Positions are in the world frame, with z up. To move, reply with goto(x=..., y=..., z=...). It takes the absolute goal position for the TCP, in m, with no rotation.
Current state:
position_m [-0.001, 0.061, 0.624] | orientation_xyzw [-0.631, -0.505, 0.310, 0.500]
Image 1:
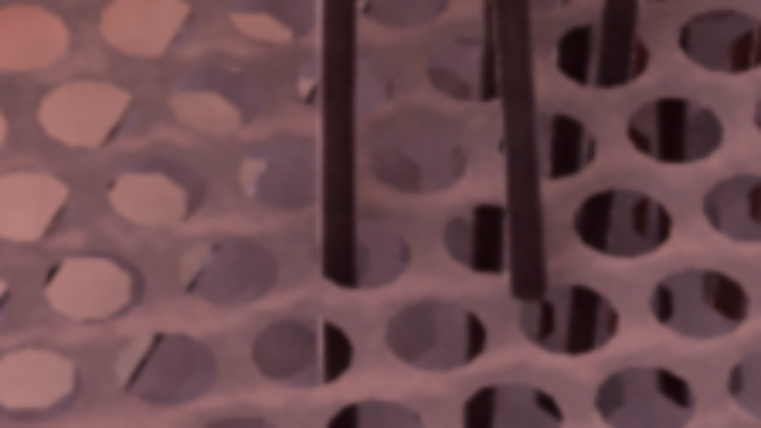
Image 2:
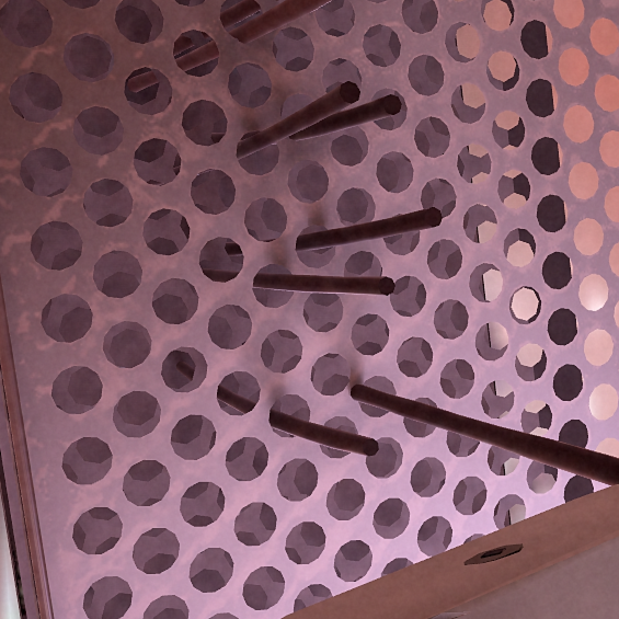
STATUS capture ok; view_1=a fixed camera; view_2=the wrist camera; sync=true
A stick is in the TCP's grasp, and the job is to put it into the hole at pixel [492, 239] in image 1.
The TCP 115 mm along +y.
goto(x=-0.001, y=0.176, z=0.624)
